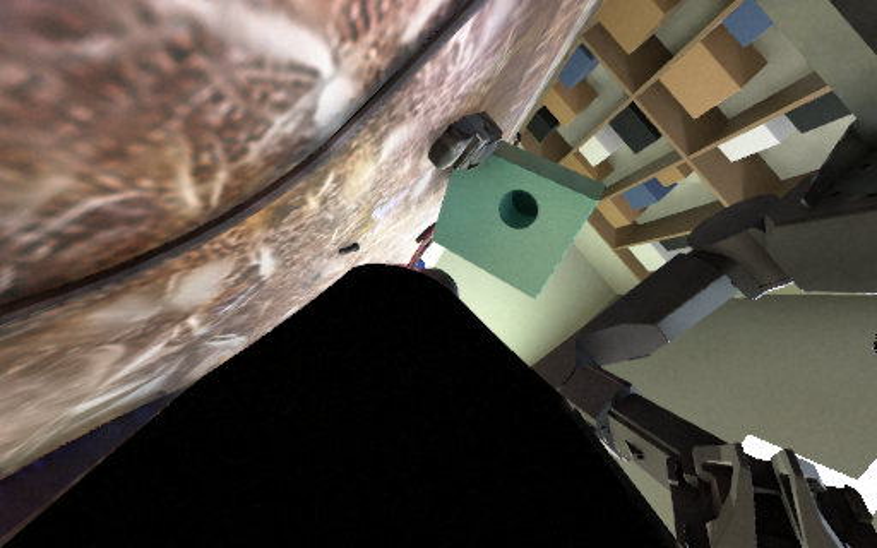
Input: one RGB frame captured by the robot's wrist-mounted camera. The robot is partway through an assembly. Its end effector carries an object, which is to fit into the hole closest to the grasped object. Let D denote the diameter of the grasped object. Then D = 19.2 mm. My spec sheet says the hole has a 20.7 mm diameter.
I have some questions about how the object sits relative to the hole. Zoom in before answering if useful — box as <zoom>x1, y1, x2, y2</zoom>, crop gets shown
<zoom>420, 180, 600, 360</zoom>
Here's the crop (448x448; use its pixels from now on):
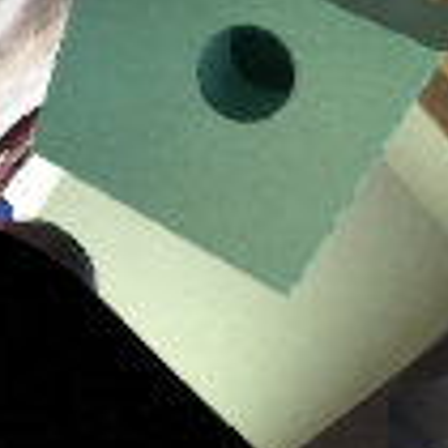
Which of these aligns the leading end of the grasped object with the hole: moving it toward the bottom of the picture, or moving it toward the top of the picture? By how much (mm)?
up, 7 mm
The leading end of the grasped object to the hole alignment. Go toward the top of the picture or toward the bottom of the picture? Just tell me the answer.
up
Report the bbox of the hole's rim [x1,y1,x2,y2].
[196, 24, 295, 122]
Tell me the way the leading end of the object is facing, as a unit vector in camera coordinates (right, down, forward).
[0.59, -0.64, 0.49]
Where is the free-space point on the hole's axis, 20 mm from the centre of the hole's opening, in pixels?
[211, 104]
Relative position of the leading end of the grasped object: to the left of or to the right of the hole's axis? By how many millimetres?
left, 4 mm
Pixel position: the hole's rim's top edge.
[251, 24]
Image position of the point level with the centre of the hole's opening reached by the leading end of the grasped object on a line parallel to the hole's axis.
[220, 104]
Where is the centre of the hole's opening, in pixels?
[244, 75]
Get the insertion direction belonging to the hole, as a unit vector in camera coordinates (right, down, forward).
[0.50, -0.43, 0.75]
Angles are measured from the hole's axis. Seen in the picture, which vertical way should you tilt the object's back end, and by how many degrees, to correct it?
Up, 18°
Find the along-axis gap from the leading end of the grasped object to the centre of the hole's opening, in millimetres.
71 mm
